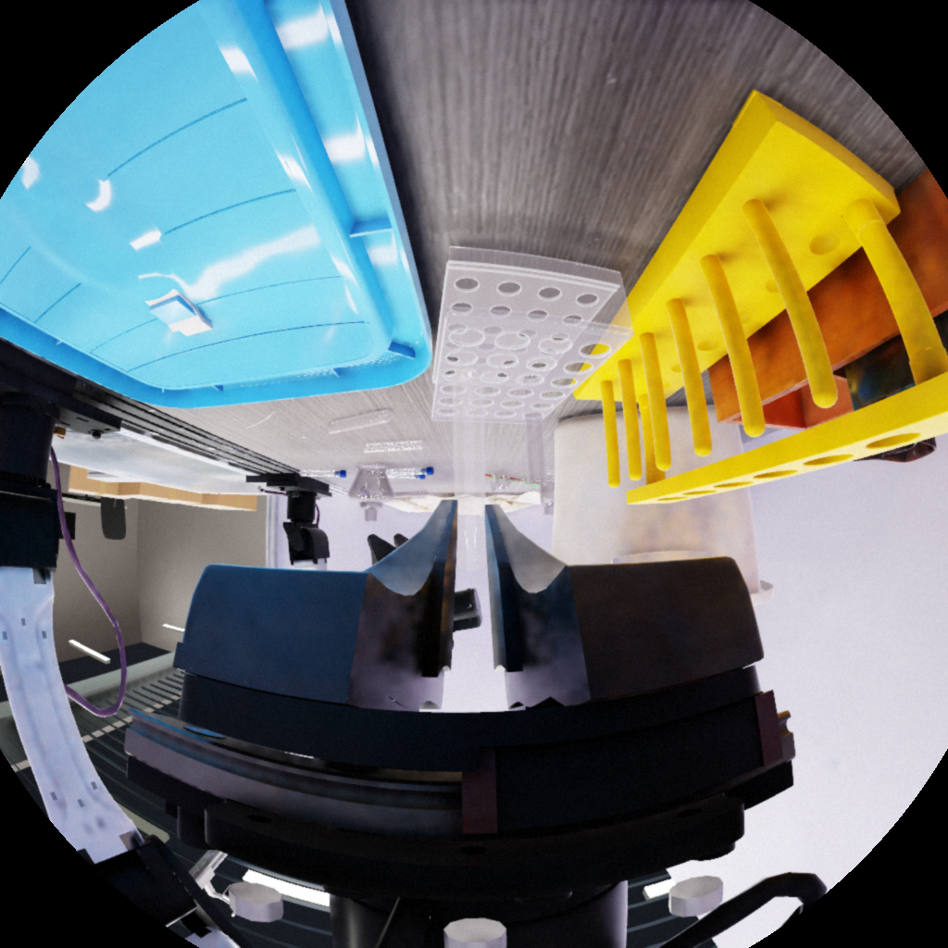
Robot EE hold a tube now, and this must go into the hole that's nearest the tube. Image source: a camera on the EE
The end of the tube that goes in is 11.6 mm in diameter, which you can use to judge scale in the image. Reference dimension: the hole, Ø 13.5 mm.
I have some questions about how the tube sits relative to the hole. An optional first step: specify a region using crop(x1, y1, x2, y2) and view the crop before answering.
crop(350, 240, 580, 470)
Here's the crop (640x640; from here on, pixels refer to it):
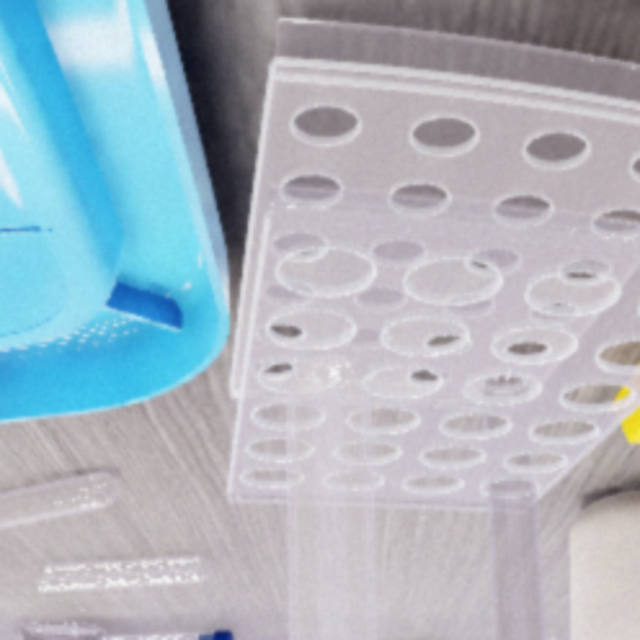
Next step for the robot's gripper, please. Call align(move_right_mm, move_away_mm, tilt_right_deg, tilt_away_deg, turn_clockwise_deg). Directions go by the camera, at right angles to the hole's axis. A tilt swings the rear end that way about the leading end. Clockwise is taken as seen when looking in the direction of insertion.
align(-0.2, 1.7, -1, -15, 0)
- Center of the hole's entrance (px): (326, 273)
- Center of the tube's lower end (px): (327, 353)
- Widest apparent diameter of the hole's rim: 96 px
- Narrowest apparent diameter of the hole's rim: 46 px
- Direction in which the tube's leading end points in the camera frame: [-0.02, -0.99, -0.10]
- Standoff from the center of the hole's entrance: 13.7 mm
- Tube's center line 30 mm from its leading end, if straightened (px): (328, 564)
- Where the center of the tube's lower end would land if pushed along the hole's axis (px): (327, 268)
